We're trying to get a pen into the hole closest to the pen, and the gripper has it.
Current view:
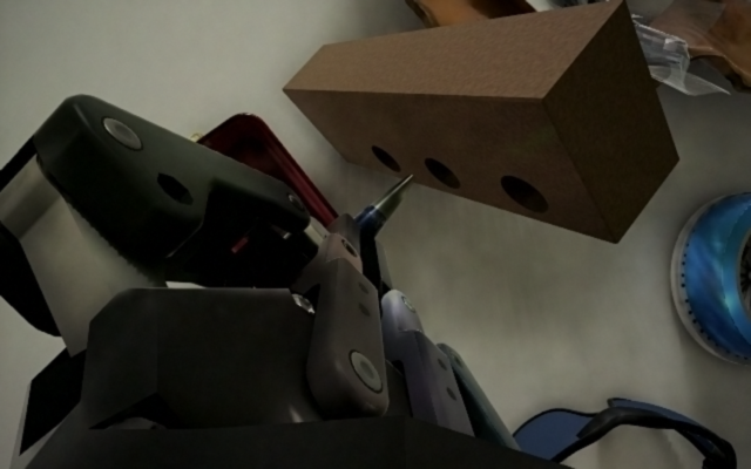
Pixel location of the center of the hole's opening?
[442, 173]

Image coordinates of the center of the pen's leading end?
[413, 176]

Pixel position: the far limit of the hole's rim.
[437, 178]

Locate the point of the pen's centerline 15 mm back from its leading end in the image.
[385, 205]

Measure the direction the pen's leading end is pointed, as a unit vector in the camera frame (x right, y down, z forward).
[0.67, -0.72, 0.20]

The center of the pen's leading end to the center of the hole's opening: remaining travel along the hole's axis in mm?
6.8 mm

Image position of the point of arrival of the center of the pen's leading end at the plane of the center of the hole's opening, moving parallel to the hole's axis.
[425, 162]

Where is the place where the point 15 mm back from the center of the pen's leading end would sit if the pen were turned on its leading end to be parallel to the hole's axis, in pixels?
[387, 207]

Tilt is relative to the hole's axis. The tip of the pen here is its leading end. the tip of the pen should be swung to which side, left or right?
left

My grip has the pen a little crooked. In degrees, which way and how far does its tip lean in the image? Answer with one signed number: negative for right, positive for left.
-2.9°

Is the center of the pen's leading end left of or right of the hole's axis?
Left
